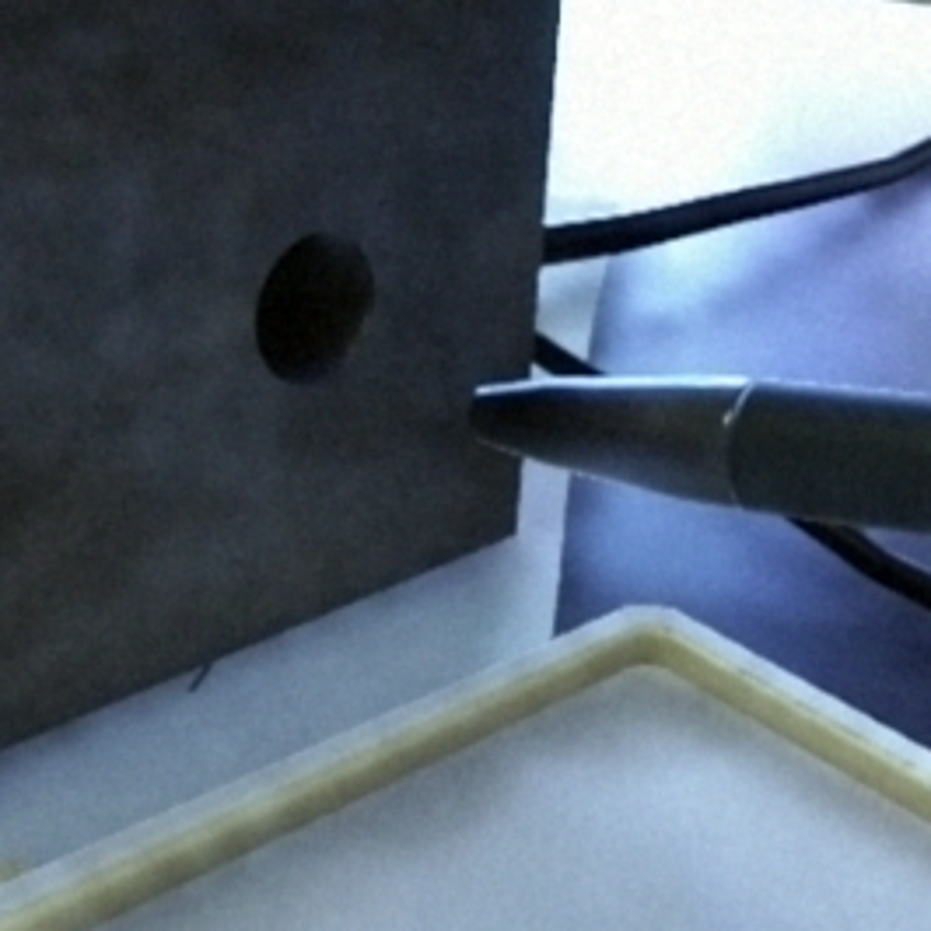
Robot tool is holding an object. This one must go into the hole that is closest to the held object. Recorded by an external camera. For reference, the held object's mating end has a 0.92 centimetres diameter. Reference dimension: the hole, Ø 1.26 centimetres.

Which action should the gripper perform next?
Tilt the object's tail end 14° toward the bottom of the picture and 5° to the near side, pivoting on its leading end. Move the object 0.0026 m toward the top of the picture. Then push it straight in.
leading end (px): [483, 414]
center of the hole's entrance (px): [317, 309]
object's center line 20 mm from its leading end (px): [730, 443]
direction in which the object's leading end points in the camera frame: [-0.90, -0.14, 0.41]
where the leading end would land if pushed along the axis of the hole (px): [307, 341]
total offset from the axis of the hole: 0.0026 m
